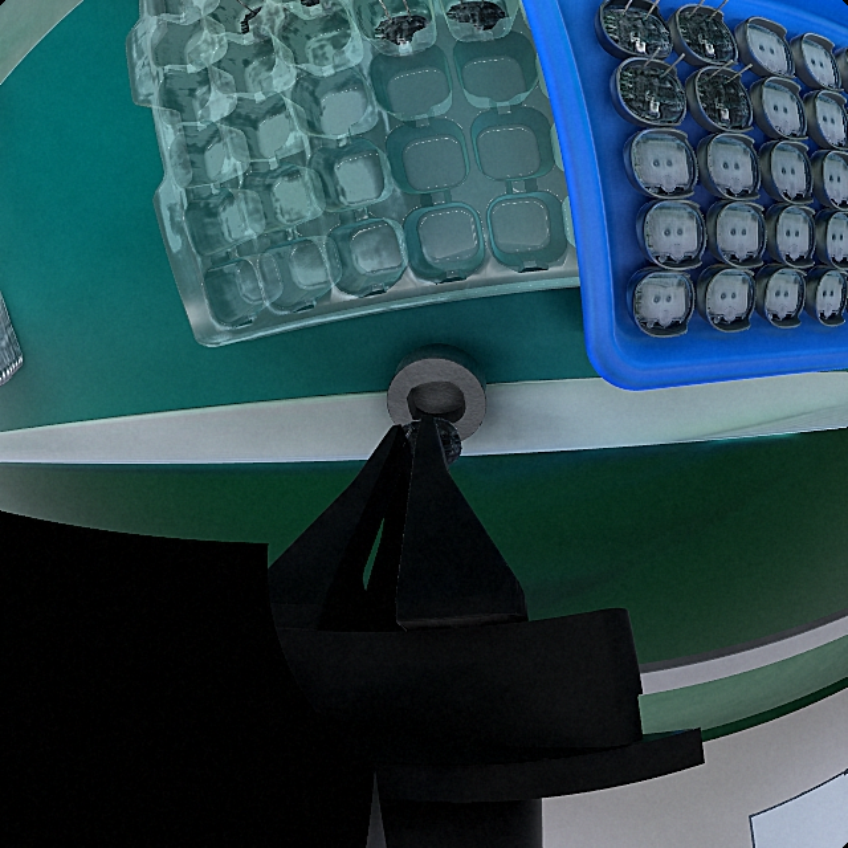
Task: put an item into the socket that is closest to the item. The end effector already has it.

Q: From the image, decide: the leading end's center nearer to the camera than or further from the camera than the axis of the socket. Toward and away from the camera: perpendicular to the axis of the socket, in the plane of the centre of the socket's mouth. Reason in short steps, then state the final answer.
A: Leading end at (427, 444), socket at (436, 404)
Gap along the axis ≈ 37.8 mm
Pushed straight in, it lands at (437, 398)
Its miss has a component of 6.9 px nearer to the camera
Scale that way ≈ 1.96 px/mm
Offset = 6.9 / 1.96 = 3.5 mm
=> Nearer
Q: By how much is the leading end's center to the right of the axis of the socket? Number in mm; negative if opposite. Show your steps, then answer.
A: Leading end at (427, 444), socket at (436, 404)
Gap along the axis ≈ 37.8 mm
Pushed straight in, it lands at (437, 398)
Its miss has a component of 0.2 px to the right
Scale that way ≈ 2.23 px/mm
Offset = 0.2 / 2.23 = 0.1 mm
=> 0.1
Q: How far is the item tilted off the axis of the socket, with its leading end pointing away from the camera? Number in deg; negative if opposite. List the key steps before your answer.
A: Leading end at (427, 444)
10 mm back along its center line: (425, 457)
If it were straight, that would be at (424, 460)
The difference has a component of 3.0 px nearer to the camera
At about 2.32 px/mm, that's 3.0 / 2.32 = 1.3 mm
Its tail end leans asin(1.3 / 10) = 7° that way, so its leading end points further from the camera
=> 7
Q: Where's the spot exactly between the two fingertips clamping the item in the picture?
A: (416, 433)
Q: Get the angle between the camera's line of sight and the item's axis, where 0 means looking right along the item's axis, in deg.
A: 27°
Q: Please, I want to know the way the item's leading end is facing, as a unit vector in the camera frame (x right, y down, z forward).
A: [0.10, -0.40, 0.91]
